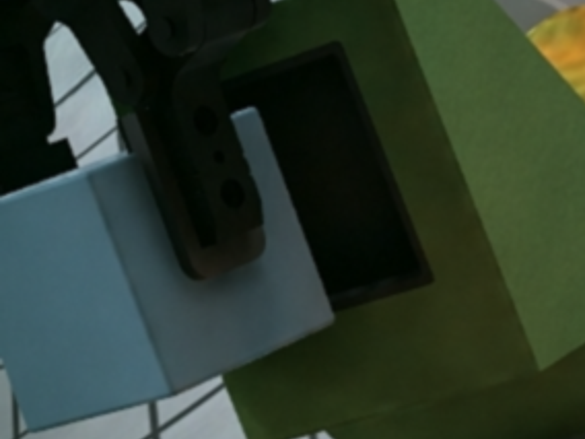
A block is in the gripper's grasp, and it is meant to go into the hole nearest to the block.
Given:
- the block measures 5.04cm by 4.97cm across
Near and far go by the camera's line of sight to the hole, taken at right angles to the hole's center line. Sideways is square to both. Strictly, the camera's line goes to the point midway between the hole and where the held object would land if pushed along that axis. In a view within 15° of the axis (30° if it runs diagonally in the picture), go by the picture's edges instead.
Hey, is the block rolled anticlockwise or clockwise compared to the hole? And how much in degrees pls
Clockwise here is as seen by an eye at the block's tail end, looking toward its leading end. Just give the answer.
0°

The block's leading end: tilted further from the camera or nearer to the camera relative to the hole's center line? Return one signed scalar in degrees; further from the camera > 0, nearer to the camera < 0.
-8

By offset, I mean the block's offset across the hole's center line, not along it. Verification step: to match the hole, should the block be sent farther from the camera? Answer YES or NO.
NO

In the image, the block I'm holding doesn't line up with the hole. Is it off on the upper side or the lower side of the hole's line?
lower

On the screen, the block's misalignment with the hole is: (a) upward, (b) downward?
(b) downward

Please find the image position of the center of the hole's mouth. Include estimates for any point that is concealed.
(291,192)

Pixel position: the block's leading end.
(224,235)

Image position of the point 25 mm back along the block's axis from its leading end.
(143,269)

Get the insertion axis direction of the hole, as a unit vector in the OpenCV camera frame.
[0.51, -0.27, 0.82]

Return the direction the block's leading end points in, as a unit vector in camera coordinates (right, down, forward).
[0.62, -0.27, 0.73]

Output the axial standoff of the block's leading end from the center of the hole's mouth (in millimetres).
5

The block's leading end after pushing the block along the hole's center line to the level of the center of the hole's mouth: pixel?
(237,229)

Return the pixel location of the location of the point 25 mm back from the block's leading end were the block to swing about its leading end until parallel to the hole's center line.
(155,269)

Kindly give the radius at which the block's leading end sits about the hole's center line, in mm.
19
